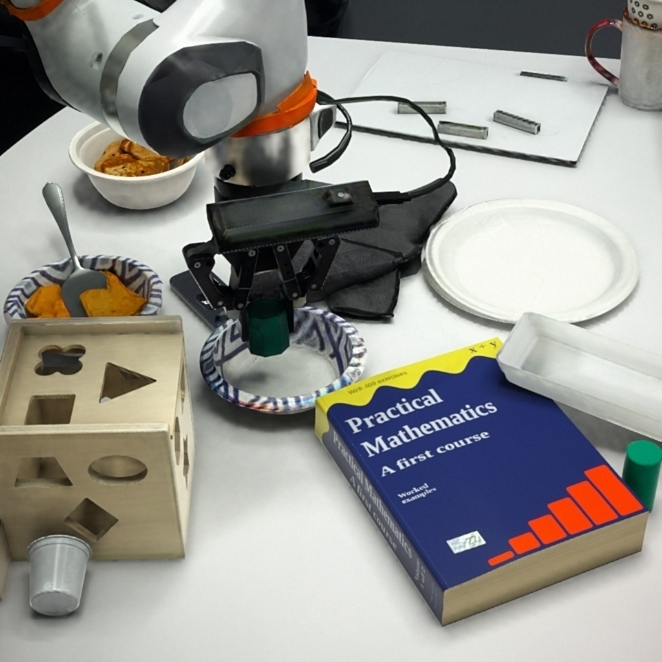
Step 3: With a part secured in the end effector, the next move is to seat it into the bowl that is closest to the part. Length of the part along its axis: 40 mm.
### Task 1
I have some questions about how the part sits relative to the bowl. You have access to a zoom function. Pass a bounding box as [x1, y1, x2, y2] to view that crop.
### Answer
[110, 250, 440, 580]
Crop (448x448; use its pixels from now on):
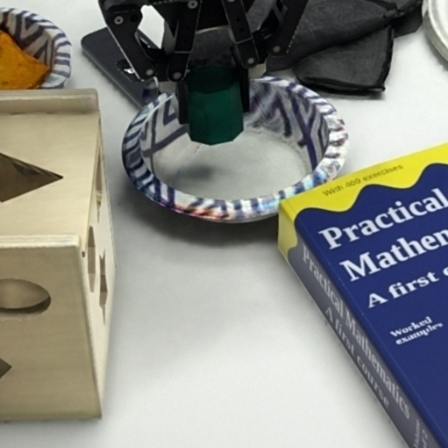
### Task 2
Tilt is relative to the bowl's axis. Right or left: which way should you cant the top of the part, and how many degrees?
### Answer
Right, 2 degrees
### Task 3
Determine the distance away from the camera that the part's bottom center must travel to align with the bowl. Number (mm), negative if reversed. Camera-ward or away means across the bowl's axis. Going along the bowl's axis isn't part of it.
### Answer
-5.3
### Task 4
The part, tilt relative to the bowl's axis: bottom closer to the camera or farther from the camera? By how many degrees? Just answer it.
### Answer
closer, 8 degrees
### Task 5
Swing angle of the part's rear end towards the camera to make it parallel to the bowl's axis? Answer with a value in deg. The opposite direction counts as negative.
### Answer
8
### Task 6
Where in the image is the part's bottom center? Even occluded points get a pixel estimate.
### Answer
(214, 130)
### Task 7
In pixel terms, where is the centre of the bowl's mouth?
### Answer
(234, 138)
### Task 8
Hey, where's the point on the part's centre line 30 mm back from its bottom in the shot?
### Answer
(211, 91)
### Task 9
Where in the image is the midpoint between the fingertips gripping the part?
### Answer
(211, 113)
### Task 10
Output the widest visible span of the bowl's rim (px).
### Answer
188 px
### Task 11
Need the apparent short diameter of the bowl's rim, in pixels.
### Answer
119 px
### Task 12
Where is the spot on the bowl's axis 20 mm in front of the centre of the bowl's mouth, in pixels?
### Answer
(233, 114)
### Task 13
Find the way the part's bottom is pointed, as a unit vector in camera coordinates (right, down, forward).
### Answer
[0.06, 0.86, 0.50]
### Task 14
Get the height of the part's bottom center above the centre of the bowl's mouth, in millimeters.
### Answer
3.4 mm
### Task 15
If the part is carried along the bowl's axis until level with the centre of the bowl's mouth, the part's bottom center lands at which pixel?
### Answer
(215, 134)
